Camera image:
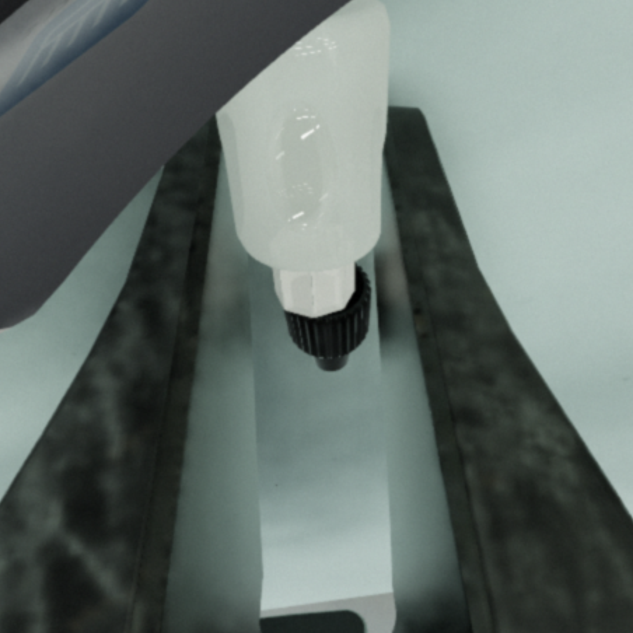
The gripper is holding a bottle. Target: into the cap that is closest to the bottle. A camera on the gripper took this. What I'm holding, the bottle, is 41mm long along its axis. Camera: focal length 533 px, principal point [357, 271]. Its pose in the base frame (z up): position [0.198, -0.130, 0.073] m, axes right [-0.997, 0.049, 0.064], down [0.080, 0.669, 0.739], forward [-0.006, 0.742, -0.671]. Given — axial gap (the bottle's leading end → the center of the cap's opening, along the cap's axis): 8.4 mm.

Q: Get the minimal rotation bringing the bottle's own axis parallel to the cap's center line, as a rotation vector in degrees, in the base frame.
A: [-9, 0, 1]
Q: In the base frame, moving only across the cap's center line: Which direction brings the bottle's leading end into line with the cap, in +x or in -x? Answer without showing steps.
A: -x
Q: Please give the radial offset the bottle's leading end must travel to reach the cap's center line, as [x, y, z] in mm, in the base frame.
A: [-1.3, 0.1, -8.4]
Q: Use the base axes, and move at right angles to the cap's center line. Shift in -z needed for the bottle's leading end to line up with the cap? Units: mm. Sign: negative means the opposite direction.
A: 8.4
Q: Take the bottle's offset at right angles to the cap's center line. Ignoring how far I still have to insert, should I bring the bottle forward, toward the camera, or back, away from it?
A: I should bring it back.
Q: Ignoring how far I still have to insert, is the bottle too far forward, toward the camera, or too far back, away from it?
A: It's too far forward.
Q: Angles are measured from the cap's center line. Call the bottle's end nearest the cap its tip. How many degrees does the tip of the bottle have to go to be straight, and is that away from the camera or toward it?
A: 9°, away from the camera
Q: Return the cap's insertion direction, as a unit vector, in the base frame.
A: [0.04, 1.00, 0.00]
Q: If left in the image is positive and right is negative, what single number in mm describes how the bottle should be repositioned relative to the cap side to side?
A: -1.8 mm
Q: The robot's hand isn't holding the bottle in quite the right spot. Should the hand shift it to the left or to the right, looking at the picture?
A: It should shift it to the right.
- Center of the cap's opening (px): [325, 285]
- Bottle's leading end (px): [315, 290]
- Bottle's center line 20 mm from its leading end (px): [307, 175]
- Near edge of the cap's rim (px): [328, 315]
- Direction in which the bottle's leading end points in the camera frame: [0.00, 0.78, 0.62]
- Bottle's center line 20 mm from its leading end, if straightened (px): [304, 189]
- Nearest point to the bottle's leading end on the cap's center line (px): [322, 251]
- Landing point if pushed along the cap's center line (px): [318, 323]
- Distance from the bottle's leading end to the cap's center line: 8.5 mm
